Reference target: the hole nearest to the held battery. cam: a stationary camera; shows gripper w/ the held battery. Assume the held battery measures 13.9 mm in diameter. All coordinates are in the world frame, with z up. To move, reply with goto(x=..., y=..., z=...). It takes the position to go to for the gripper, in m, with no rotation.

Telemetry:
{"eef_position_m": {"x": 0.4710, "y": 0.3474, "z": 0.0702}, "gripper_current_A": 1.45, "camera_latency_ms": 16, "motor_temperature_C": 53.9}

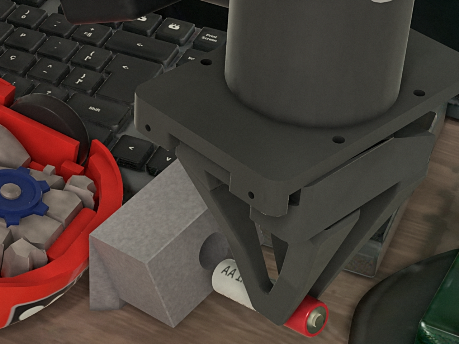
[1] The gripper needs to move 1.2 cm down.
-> goto(x=0.4710, y=0.3474, z=0.0582)
